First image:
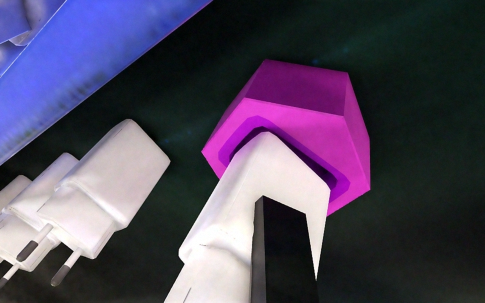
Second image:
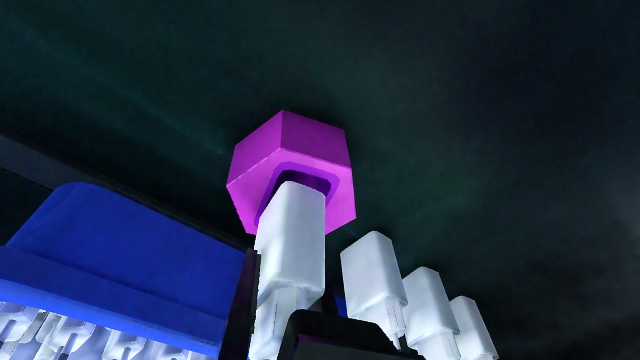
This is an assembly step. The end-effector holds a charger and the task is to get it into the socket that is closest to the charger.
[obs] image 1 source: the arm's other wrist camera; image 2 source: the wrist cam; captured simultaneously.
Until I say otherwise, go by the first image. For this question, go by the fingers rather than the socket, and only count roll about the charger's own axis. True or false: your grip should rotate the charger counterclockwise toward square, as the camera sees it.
True
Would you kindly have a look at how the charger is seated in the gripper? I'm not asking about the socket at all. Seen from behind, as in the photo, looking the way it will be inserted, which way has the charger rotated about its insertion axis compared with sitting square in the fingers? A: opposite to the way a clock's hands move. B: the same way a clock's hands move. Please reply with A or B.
B
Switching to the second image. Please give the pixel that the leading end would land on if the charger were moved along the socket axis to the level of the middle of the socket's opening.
(291,203)
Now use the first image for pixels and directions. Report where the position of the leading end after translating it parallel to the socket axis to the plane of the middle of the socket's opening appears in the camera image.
(283,167)
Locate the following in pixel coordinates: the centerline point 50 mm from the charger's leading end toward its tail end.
(246,270)
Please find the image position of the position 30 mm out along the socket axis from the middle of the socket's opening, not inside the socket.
(266,224)
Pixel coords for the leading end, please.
(281,173)
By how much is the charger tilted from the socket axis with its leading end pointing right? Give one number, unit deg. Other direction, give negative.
3
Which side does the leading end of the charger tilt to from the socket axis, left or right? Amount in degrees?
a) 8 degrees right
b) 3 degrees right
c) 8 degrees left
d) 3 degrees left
b
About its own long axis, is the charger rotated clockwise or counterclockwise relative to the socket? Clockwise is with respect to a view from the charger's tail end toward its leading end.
Clockwise
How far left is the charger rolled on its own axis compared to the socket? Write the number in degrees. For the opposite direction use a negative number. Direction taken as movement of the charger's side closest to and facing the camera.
-6
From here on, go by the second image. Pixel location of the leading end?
(291,208)
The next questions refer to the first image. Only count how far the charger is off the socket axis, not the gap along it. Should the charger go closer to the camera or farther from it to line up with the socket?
Farther
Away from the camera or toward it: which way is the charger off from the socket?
toward
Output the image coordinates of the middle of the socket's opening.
(281,170)
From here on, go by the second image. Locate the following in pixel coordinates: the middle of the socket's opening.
(294,203)
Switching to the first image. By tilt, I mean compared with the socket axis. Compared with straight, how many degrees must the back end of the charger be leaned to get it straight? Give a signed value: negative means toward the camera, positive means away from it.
+4°
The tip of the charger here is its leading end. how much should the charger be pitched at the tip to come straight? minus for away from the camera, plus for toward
+4°
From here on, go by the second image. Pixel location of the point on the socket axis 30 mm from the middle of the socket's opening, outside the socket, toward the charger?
(294,247)
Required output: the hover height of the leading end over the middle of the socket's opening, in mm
3.6 mm
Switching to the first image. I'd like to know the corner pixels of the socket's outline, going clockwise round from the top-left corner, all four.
(259,121), (343,182), (300,211), (224,159)
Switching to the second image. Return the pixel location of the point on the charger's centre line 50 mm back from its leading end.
(281,295)
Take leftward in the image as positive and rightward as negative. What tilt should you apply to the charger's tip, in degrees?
4°
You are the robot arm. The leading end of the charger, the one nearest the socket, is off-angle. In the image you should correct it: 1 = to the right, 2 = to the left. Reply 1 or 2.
2
